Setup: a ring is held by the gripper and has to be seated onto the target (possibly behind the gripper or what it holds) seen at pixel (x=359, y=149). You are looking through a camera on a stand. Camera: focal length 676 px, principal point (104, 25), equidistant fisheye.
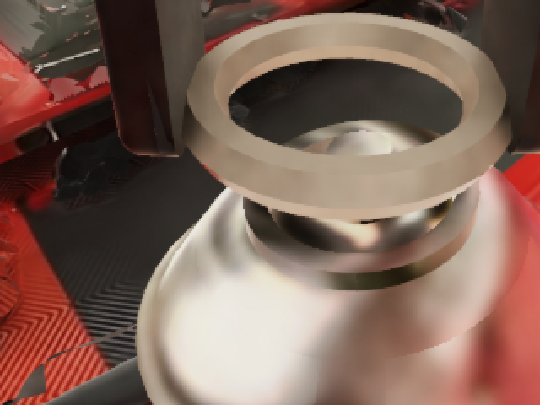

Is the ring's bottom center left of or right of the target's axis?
left

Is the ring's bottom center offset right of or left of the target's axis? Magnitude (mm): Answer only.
left, 1.4 mm

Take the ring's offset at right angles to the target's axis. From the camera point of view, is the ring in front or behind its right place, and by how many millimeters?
Behind, 3.0 mm

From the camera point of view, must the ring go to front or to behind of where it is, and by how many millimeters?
To front, 3.0 mm

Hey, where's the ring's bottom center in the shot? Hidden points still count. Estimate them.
(345, 117)

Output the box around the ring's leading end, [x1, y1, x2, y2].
[183, 45, 505, 225]

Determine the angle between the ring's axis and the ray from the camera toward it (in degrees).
57.9°

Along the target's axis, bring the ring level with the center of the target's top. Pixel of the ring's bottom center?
(347, 136)

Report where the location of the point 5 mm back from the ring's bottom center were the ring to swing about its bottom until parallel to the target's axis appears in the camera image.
(342, 82)
